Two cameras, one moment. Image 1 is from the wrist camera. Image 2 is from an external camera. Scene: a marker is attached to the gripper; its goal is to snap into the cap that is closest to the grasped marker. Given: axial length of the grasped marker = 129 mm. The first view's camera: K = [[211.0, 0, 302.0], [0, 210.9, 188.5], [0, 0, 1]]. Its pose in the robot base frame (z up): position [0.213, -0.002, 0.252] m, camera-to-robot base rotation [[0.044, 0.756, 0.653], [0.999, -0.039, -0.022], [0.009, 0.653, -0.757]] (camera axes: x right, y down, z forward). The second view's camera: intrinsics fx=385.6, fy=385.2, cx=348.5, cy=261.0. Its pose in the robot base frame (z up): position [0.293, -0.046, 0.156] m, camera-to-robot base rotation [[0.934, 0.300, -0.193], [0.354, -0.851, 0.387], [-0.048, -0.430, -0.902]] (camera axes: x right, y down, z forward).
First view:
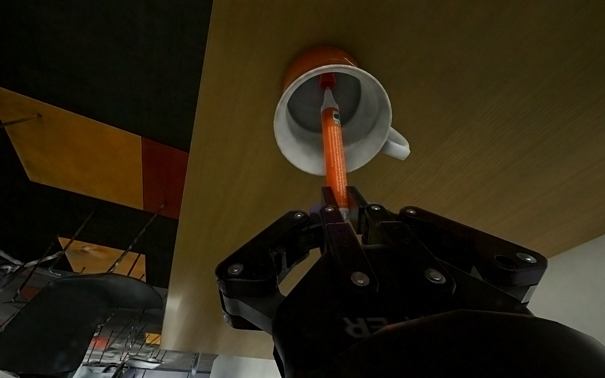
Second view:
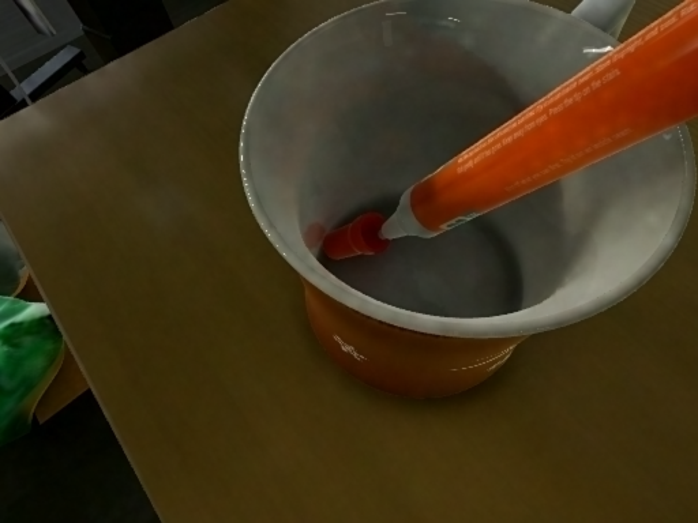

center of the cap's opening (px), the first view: [327, 85]
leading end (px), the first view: [327, 87]
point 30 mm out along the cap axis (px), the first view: [329, 114]
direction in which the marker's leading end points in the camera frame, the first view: [-0.04, -0.95, 0.32]
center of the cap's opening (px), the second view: [375, 232]
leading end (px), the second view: [381, 235]
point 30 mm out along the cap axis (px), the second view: [436, 213]
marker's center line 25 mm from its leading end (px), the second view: [422, 212]
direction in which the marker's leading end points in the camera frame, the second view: [-0.43, 0.23, 0.87]
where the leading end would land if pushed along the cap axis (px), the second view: [379, 235]
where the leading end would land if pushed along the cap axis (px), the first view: [327, 86]
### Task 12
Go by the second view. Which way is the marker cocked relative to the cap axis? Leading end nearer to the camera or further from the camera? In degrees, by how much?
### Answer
7° further
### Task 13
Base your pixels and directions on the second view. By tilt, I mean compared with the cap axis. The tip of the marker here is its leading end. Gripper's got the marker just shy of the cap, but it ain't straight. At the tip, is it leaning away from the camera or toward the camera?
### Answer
Away
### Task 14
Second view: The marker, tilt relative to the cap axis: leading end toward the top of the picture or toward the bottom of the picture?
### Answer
down
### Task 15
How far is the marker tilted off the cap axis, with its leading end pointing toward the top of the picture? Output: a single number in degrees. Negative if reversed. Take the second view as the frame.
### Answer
-7
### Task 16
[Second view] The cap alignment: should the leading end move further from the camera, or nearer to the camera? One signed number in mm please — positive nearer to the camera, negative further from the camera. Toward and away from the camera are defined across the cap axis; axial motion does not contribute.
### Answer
2
